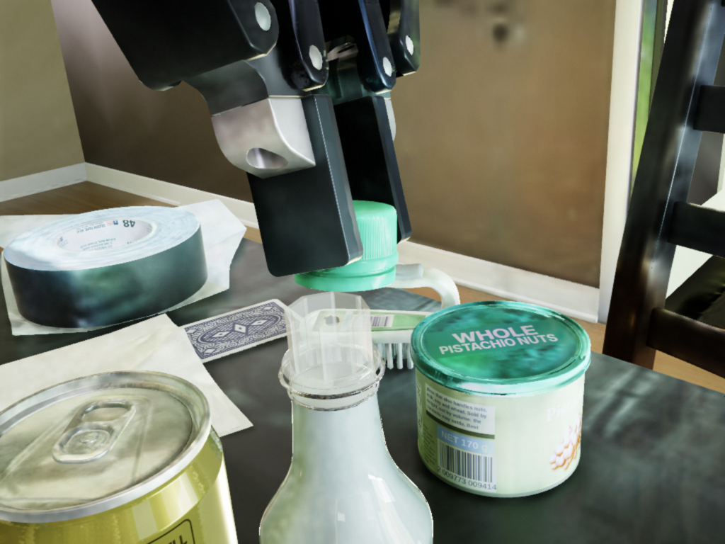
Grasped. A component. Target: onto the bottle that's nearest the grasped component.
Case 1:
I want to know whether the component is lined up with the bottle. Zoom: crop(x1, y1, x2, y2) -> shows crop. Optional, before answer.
crop(190, 180, 390, 380)
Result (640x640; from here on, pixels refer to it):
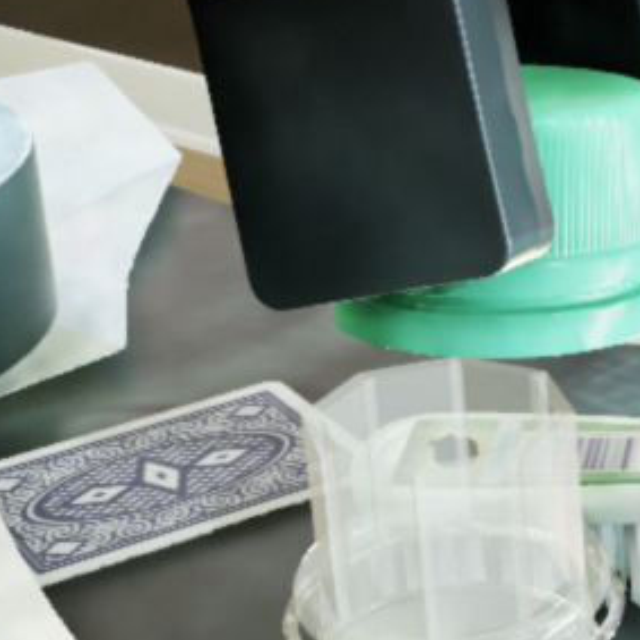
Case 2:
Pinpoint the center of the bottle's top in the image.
[437, 412]
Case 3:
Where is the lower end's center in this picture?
[495, 318]
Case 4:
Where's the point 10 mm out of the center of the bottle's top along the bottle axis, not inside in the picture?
[426, 291]
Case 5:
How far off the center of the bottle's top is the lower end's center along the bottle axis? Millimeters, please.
4.9 mm
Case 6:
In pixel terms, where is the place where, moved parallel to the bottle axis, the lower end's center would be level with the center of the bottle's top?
[499, 376]
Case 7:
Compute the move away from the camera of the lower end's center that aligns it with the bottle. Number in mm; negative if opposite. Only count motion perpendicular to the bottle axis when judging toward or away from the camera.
-5.7
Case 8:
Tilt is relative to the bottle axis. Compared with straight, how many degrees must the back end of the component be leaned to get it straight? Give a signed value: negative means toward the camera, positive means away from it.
-9°
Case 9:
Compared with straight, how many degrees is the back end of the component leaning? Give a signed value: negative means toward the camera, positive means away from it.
+9°
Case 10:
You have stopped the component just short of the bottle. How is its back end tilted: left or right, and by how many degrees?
Right, 4°
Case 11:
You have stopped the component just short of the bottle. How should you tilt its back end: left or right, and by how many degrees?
Left, 4°
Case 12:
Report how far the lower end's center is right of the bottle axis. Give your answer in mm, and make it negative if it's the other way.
5.1
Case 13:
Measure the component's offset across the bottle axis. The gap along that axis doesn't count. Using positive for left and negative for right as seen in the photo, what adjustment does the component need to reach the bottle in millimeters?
+5.1 mm
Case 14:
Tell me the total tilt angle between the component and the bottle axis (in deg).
10 degrees
